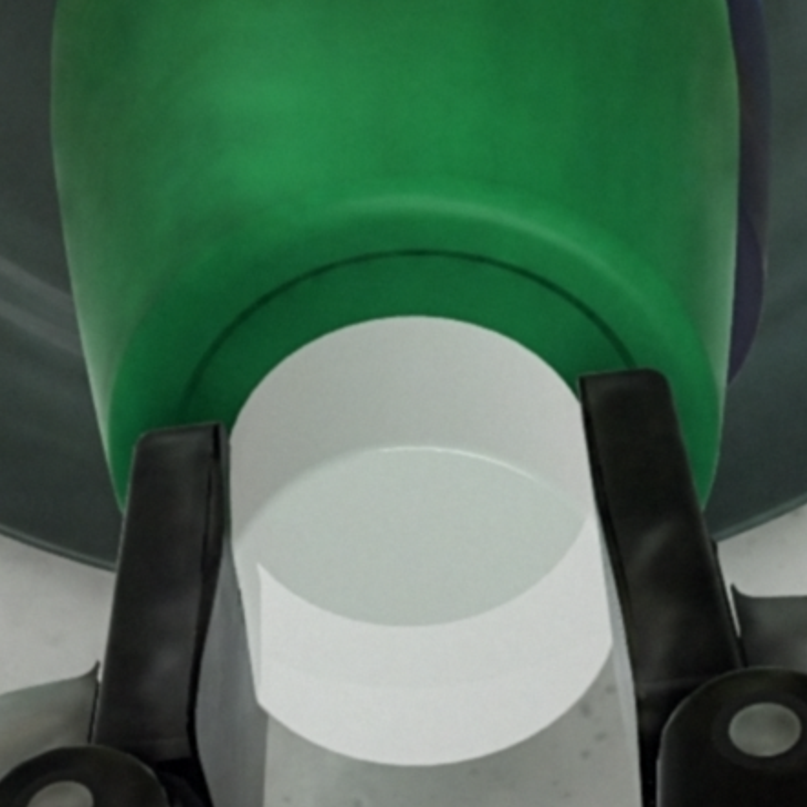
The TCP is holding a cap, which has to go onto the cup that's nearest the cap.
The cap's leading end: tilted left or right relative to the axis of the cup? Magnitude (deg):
0.0°

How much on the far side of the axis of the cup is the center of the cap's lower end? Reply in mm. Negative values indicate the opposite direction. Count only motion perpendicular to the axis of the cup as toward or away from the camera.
-3.4

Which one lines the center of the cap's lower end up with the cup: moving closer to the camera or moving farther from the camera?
Farther

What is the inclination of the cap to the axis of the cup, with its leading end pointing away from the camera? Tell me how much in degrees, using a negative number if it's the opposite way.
0.9
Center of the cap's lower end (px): (410, 477)
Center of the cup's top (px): (414, 456)
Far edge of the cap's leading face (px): (419, 626)
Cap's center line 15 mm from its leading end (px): (417, 592)
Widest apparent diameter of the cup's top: 616 px
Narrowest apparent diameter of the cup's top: 510 px
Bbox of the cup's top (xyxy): [106, 182, 722, 695]
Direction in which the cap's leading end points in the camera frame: [-0.01, -0.47, 0.88]
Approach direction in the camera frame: [-0.01, -0.48, 0.88]
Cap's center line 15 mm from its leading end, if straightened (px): (417, 594)
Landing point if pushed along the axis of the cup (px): (407, 422)
